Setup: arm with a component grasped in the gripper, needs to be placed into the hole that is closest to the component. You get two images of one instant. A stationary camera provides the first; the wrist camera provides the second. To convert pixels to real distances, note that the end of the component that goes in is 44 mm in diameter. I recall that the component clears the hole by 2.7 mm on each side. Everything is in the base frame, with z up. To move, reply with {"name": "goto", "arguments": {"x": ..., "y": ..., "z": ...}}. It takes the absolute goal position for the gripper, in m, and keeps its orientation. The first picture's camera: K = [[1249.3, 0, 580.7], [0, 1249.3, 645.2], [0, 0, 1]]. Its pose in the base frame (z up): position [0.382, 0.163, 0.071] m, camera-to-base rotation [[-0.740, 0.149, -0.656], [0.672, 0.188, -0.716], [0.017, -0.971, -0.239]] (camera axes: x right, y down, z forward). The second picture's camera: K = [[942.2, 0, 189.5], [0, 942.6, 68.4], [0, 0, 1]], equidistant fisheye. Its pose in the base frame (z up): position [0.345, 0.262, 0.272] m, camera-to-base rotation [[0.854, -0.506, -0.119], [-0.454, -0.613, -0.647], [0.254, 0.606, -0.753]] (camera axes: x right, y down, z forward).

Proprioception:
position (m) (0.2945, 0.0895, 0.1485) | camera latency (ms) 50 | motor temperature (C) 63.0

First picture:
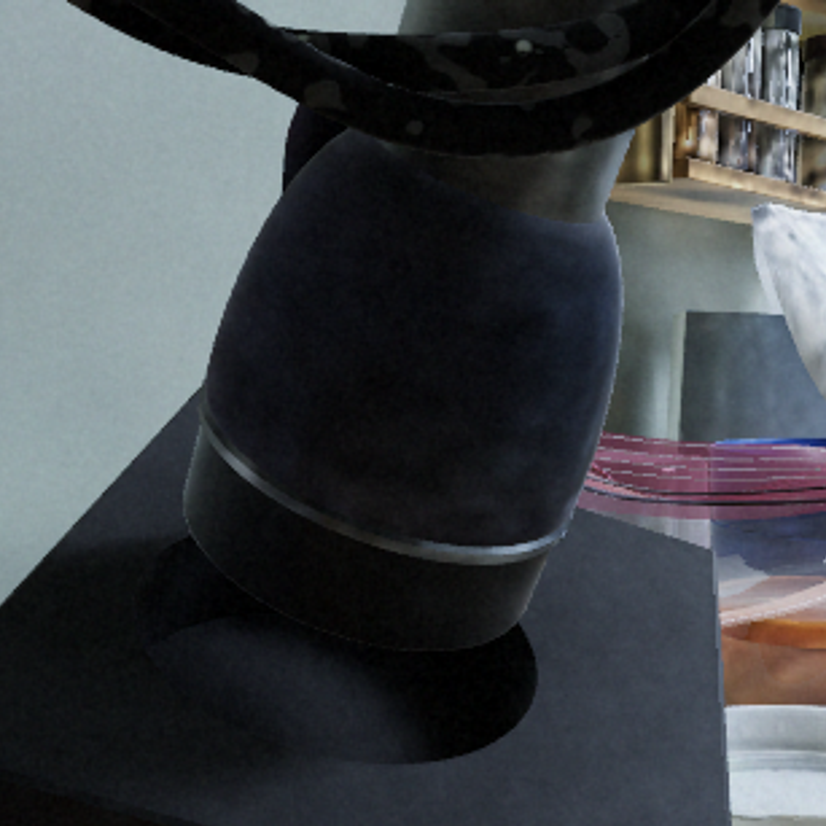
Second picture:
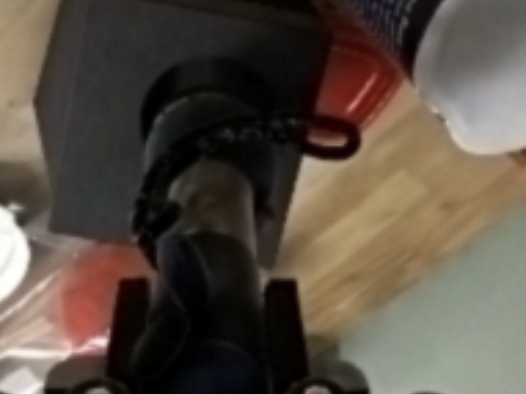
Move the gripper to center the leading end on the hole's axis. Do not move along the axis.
{"name": "goto", "arguments": {"x": 0.2961, "y": 0.0919, "z": 0.1474}}

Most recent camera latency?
50 ms
